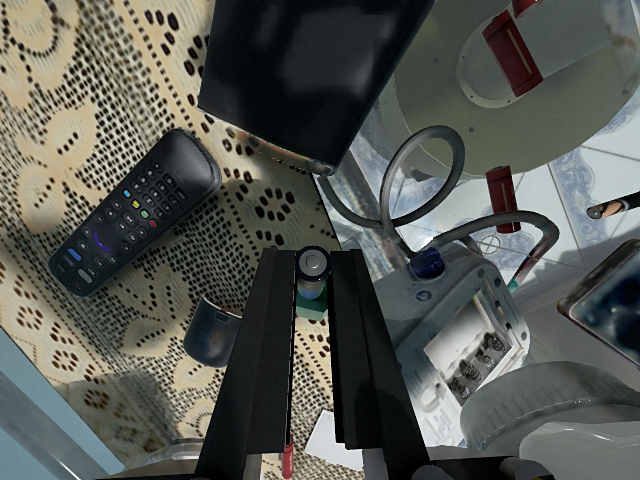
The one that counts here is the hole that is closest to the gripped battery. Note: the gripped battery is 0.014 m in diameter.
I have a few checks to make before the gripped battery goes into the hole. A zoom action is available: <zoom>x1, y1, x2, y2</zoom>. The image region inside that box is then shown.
<zoom>260, 240, 370, 350</zoom>
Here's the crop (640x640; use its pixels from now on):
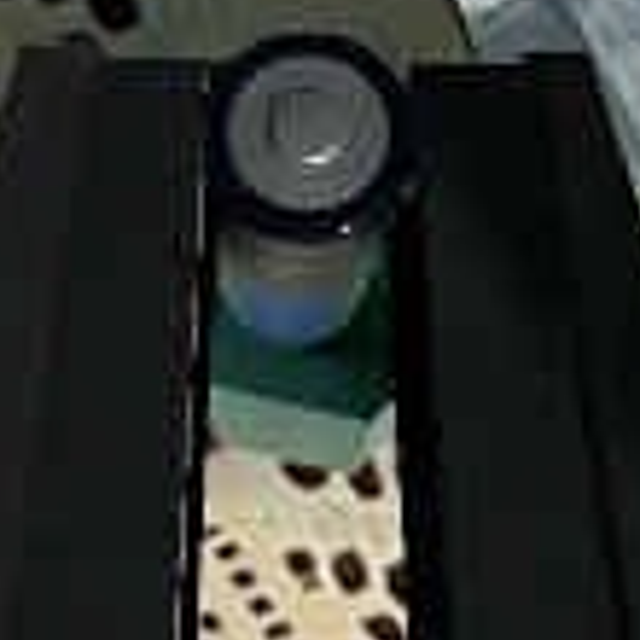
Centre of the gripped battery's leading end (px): (292, 277)
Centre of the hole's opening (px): (320, 262)
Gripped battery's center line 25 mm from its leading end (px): (298, 219)
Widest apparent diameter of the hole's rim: 182 px
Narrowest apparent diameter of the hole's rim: 176 px
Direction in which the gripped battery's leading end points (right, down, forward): [-0.06, 0.40, 0.91]
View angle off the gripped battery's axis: 10.6 degrees
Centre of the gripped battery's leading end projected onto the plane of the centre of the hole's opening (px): (292, 281)

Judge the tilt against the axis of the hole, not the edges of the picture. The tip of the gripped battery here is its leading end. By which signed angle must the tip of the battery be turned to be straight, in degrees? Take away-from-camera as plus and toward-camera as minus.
-6.8°

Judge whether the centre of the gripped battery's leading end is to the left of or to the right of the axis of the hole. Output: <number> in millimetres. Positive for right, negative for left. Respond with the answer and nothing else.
-2.7

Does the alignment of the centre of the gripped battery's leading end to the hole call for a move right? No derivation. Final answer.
Yes

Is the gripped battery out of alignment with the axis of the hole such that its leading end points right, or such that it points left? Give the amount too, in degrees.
0.7 degrees left

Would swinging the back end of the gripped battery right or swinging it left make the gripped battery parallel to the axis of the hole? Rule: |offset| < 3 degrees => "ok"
ok

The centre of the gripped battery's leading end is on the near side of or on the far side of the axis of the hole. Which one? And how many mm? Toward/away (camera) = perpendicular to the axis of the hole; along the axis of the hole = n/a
2.2 mm to the near side
